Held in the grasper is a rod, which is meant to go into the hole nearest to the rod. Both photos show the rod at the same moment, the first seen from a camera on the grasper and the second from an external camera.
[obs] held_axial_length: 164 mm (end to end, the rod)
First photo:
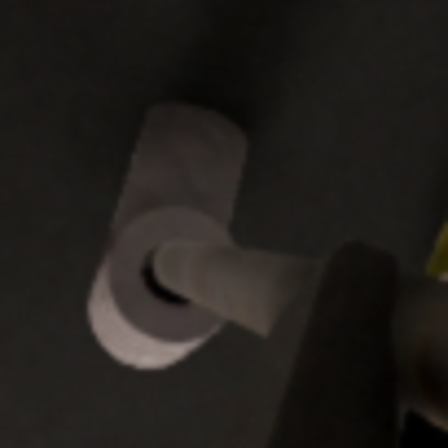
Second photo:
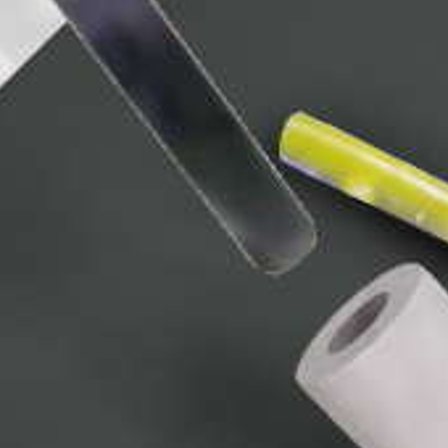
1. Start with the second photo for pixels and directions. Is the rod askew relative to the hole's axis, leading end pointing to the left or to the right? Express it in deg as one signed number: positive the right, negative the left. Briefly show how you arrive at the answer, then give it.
Leading end at (293, 256)
20 mm back along its center line: (179, 104)
If it were straight, that would be at (158, 116)
The difference has a component of 23.5 px to the right
At about 10.04 px/mm, that's 23.5 / 10.04 = 2.3 mm
Its back end leans asin(2.3 / 20) = 7° that way, so its leading end points to the left
Answer: -7
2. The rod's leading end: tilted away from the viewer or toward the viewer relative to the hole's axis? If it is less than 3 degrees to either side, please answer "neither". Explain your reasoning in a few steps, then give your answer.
If it were straight, the rod would be seen about 77° from end-on
It's seen about 70° from end-on
Its back end leans 77 - 70 = 7° toward the viewer, so its leading end points away from the viewer
Answer: away
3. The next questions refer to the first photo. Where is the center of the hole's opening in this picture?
(175, 273)
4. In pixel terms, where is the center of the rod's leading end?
(181, 266)
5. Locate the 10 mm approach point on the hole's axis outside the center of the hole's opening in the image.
(184, 263)
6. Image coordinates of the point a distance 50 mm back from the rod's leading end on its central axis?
(243, 285)
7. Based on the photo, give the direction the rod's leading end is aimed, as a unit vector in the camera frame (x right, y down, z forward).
[-0.11, 0.09, 0.99]
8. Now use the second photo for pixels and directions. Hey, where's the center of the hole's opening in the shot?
(357, 323)
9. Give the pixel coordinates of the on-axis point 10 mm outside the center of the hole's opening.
(294, 257)
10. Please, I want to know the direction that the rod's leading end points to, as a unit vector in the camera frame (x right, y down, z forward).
[0.56, 0.71, 0.43]
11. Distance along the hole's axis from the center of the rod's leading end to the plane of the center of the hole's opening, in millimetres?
10.3 mm
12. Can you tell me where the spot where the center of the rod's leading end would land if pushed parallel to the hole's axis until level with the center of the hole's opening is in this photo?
(358, 324)
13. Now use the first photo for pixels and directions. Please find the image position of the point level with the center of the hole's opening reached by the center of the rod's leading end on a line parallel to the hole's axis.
(172, 277)
